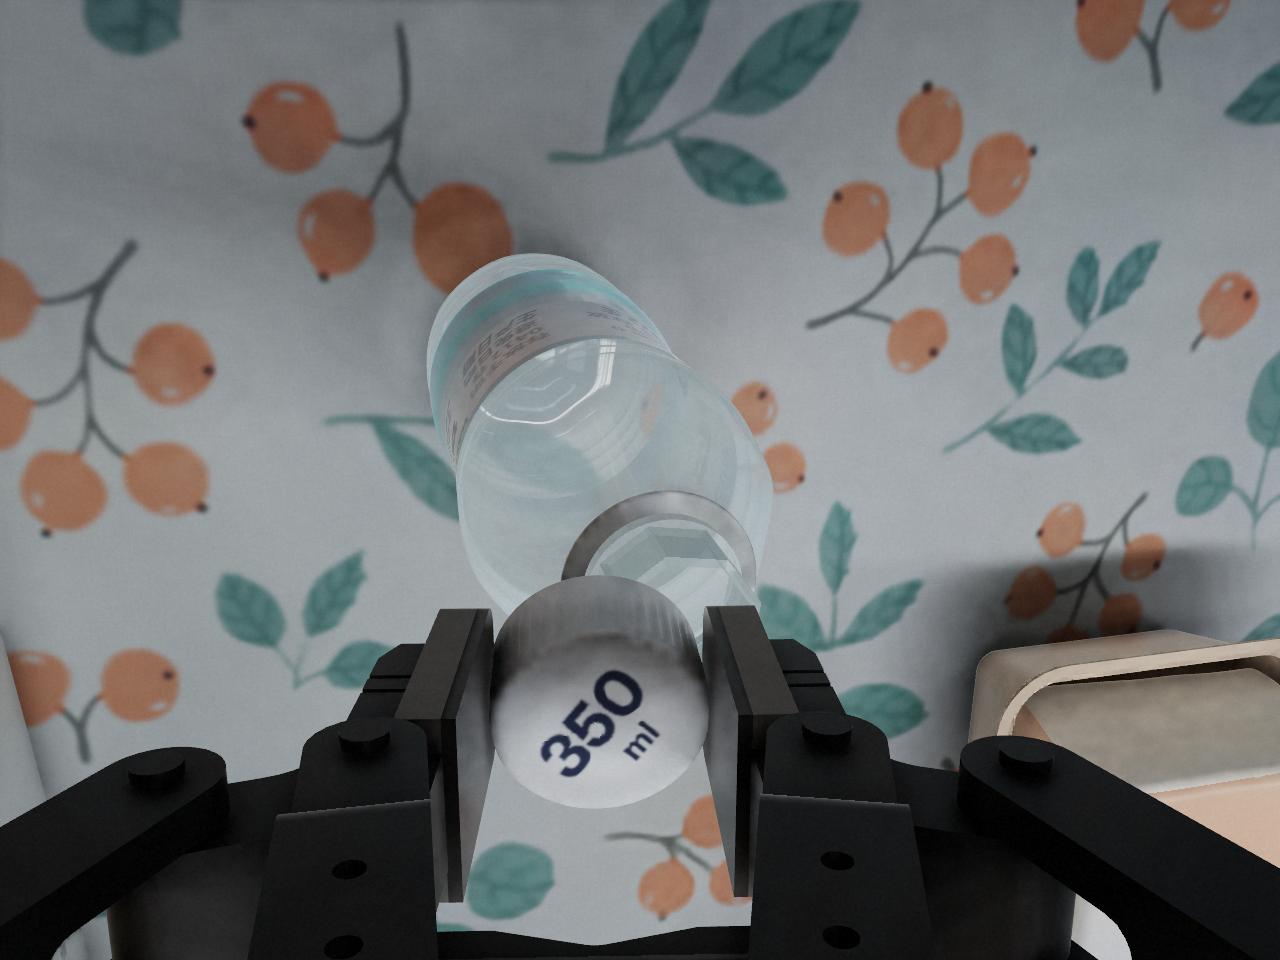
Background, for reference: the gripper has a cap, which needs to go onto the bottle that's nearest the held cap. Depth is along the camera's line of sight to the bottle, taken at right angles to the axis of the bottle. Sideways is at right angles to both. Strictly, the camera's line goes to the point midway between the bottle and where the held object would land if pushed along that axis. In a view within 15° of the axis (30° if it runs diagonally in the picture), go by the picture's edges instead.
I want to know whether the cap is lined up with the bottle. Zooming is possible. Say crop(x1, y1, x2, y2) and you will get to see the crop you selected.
crop(270, 360, 870, 960)
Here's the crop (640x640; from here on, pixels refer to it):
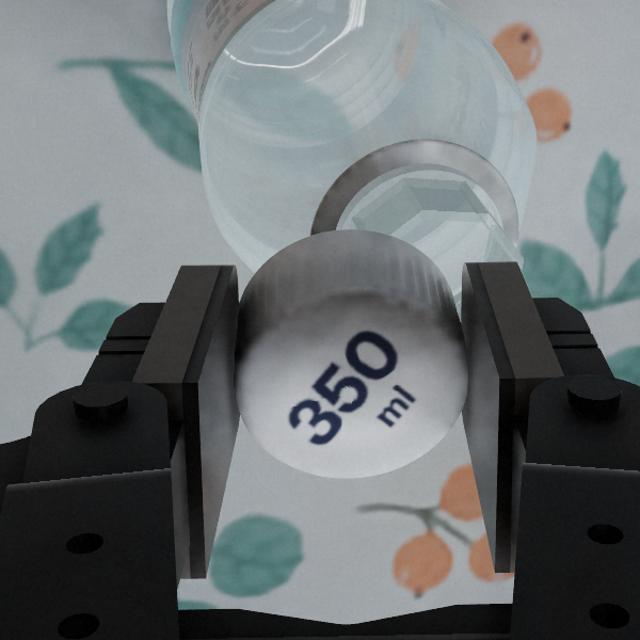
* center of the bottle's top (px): (441, 286)
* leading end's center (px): (346, 323)
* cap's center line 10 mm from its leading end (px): (351, 369)
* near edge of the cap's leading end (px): (303, 236)
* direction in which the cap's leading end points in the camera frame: [-0.10, -0.43, 0.90]
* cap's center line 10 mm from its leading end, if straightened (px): (361, 363)
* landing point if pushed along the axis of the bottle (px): (341, 309)

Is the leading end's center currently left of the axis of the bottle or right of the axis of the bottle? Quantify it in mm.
14 mm left

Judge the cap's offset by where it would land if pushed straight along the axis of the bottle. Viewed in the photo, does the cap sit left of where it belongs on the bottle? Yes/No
Yes

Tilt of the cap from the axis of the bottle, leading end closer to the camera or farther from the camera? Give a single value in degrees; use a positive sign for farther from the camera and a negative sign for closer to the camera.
-1

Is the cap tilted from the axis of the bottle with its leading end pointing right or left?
right

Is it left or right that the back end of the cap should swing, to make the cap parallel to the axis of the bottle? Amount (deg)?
8 degrees right
